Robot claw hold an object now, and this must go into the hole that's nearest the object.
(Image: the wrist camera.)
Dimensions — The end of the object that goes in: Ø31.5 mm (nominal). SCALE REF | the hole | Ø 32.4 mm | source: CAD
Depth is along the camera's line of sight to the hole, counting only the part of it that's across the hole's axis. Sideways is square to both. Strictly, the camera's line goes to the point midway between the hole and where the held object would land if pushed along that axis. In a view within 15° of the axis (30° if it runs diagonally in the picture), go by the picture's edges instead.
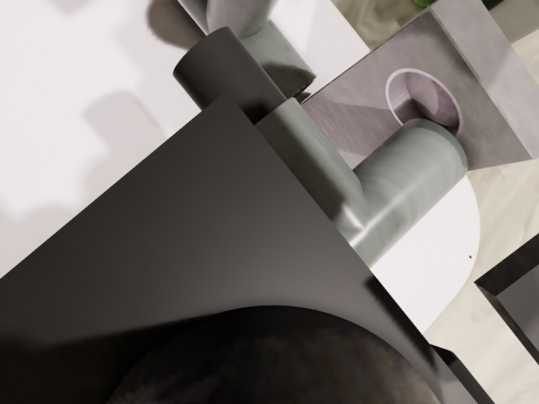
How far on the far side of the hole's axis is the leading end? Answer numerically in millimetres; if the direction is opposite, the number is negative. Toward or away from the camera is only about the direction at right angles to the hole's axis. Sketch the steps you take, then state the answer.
Leading end at [433, 150], hole at [422, 108]
Gap along the axis ≈ 2.3 mm
Pushed straight in, it lands at [437, 146]
Its miss has a component of 16.8 px farther from the camera
Scale that way ≈ 1.56 px/mm
Offset = 16.8 / 1.56 = 10.8 mm
Final answer: 10.8

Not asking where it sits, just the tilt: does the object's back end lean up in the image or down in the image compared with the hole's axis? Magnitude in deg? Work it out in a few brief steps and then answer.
Leading end at [433, 150]
50 mm back along its center line: [348, 229]
If it were straight, that would be at [349, 231]
The difference has a component of 2.0 px up in the image
At about 2.7 px/mm, that's 2.0 / 2.7 = 0.7 mm
Its back end leans asin(0.7 / 50) = 1° that way, so its leading end points down in the image
Final answer: 1° up

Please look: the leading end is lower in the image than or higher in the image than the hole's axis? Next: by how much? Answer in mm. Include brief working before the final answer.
Leading end at [433, 150], hole at [422, 108]
Gap along the axis ≈ 2.3 mm
Pushed straight in, it lands at [437, 146]
Its miss has a component of 38.5 px down in the image
Scale that way ≈ 2.55 px/mm
Offset = 38.5 / 2.55 = 15.1 mm
Final answer: 15.1 mm lower

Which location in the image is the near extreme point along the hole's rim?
[442, 87]

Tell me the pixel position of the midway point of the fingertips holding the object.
[273, 290]

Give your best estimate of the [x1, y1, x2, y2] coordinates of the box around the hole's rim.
[388, 71, 459, 142]

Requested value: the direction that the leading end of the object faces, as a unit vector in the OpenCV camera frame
[0.73, -0.63, 0.26]

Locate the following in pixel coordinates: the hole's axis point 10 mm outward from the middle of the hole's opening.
[405, 123]

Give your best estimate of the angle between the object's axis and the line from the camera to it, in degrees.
56

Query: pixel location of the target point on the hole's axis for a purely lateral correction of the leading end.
[418, 111]

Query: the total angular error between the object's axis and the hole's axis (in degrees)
1
